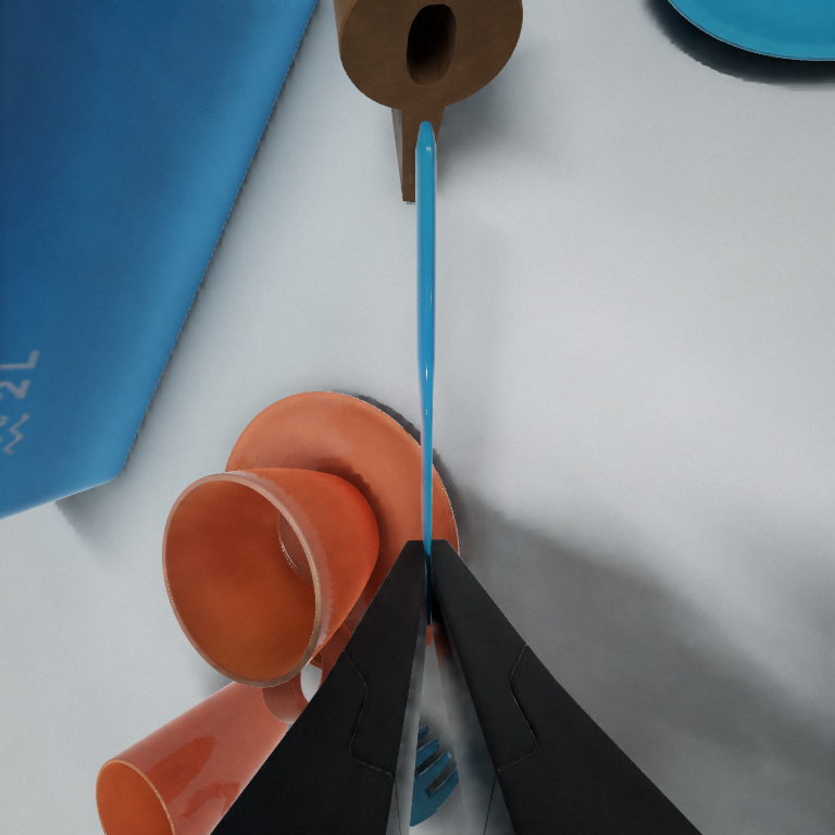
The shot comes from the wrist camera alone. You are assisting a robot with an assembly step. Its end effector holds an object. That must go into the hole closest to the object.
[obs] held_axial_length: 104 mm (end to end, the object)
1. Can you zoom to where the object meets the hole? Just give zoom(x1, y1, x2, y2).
zoom(220, 0, 680, 460)
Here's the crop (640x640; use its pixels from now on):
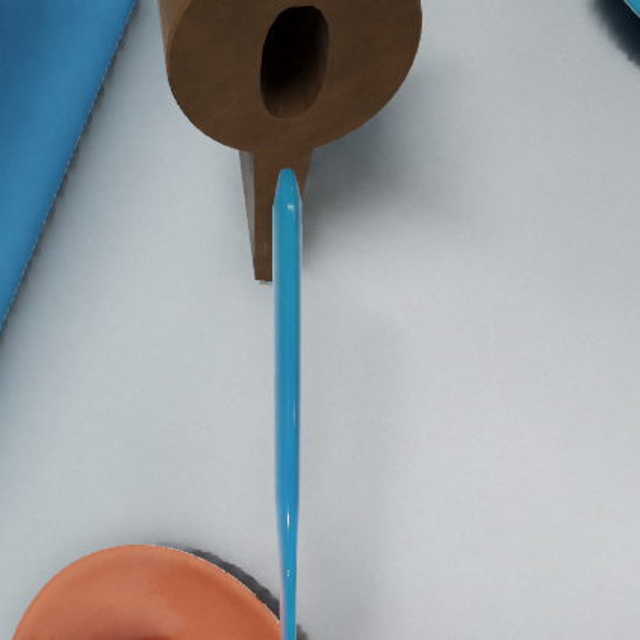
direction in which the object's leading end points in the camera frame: [0.00, -0.98, -0.20]
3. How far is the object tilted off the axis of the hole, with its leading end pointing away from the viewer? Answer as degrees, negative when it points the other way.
-9
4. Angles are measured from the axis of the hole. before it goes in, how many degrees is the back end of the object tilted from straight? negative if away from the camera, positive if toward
-9°
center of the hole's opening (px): (293, 68)
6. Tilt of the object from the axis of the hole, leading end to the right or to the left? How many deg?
right, 8 degrees
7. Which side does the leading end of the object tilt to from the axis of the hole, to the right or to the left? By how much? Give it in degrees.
right, 8 degrees
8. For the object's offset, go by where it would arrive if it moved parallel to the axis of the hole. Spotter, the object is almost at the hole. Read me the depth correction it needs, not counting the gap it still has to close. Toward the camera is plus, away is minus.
+4.1 mm
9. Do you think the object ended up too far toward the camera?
No
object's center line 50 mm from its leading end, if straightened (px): (331, 538)
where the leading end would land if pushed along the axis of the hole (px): (277, 96)
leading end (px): (286, 173)
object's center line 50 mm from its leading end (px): (286, 538)
